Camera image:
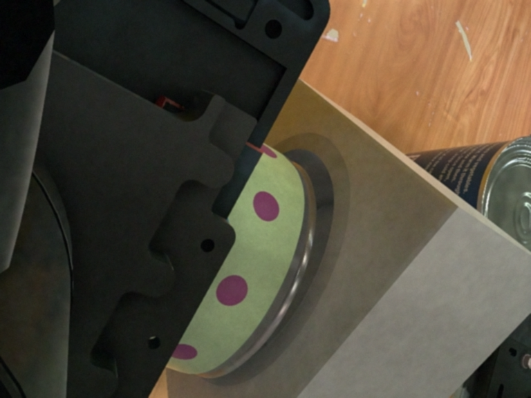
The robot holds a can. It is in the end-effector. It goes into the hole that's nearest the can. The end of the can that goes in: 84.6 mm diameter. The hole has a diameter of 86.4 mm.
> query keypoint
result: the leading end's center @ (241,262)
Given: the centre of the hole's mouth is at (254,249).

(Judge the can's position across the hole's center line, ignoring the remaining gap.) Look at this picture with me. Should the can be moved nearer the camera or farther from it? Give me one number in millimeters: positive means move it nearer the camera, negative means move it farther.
-3.8 mm

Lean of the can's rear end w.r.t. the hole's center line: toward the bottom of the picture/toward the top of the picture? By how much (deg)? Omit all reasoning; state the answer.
1° up

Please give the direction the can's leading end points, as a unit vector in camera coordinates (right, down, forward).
[0.78, 0.44, 0.44]

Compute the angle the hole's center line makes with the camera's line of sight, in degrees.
62

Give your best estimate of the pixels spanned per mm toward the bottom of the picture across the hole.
2.6

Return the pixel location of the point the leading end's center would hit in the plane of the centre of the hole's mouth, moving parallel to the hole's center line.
(251,267)
